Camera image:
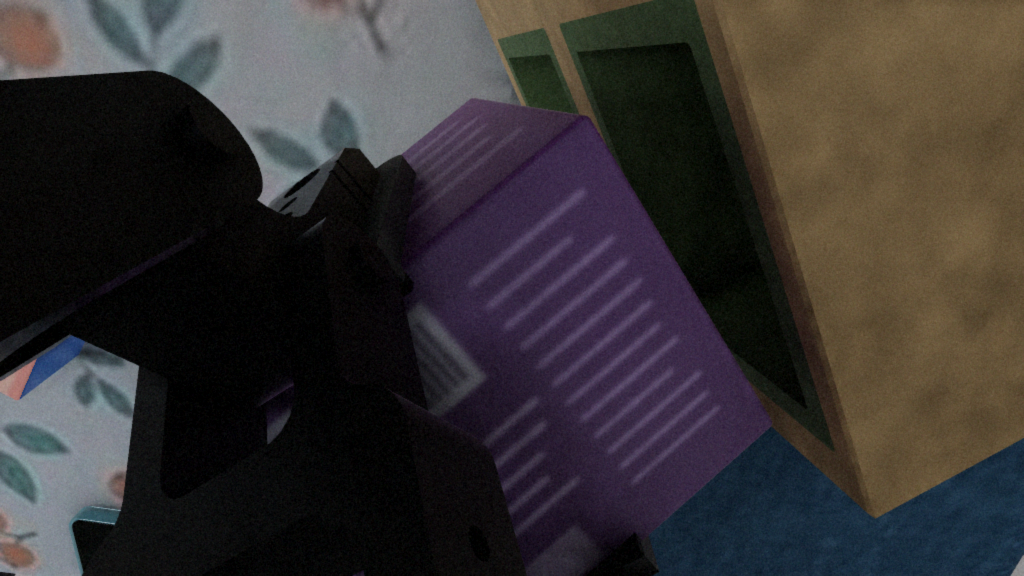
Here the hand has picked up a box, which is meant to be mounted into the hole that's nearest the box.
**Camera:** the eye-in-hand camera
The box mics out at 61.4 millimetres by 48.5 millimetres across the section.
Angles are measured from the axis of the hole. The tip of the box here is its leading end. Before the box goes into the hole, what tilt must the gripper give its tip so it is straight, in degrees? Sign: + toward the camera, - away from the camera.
+2°
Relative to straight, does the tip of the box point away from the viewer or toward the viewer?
away
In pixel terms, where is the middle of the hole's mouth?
(681, 214)
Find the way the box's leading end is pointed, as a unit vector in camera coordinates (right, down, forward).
[0.77, -0.64, 0.07]
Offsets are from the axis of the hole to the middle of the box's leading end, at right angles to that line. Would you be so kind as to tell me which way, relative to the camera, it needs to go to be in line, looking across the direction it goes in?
Away from the camera
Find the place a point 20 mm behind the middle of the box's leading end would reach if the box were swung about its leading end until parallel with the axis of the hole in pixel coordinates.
(512, 301)
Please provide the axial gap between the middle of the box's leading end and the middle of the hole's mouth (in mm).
14.5 mm
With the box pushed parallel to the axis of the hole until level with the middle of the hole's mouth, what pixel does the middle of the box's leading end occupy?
(687, 210)
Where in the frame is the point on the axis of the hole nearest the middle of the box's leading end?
(610, 250)
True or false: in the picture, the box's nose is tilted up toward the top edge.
True
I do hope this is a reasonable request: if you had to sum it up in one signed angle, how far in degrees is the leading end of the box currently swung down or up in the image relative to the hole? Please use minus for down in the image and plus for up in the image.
+12°
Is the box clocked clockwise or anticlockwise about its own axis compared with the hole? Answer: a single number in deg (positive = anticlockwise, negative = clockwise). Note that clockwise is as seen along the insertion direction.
-4
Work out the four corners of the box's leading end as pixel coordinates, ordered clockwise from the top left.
(473, 94), (588, 111), (776, 425), (628, 319)
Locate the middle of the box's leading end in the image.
(614, 248)
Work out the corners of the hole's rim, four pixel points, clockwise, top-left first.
(576, 51), (688, 42), (808, 411), (676, 307)
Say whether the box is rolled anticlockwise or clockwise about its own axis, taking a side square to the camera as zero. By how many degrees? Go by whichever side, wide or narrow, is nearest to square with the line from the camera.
clockwise, 30°
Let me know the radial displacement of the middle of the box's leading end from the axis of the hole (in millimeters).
4.2 mm
